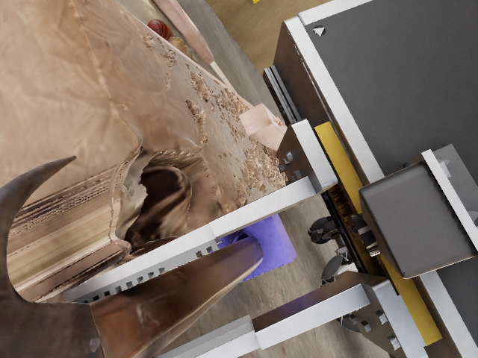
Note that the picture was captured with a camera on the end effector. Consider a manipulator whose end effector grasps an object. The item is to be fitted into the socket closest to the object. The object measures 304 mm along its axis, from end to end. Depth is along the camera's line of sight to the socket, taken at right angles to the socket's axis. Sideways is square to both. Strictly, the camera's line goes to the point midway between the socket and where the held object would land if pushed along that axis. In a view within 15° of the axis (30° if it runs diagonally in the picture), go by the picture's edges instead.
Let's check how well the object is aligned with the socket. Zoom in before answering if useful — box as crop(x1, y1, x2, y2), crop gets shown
crop(200, 190, 310, 300)
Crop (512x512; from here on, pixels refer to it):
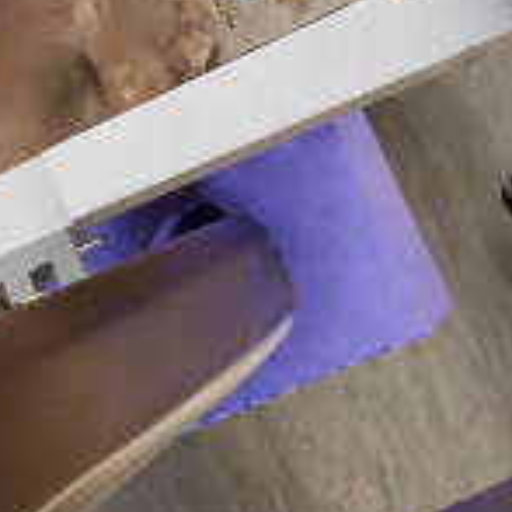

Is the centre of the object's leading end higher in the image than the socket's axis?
no

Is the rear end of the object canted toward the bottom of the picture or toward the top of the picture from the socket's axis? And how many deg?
0°

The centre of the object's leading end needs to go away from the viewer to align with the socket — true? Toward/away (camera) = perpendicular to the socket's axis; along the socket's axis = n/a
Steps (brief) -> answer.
Leading end at (245, 280), socket at (205, 272)
Gap along the axis ≈ 1.6 mm
Pushed straight in, it lands at (247, 279)
Its miss has a component of 33.4 px toward the viewer
Scale that way ≈ 4.04 px/mm
Offset = 33.4 / 4.04 = 8.3 mm
Answer: yes

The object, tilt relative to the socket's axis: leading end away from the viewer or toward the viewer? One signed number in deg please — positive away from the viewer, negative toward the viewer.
+5

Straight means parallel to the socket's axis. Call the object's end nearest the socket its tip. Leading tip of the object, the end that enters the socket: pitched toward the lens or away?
Away
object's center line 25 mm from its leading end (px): (222, 294)
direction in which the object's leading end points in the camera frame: [0.24, 0.10, 0.97]
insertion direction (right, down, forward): [0.31, 0.05, 0.95]
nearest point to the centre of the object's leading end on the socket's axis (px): (203, 273)
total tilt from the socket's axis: 5°
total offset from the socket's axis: 10.3 mm
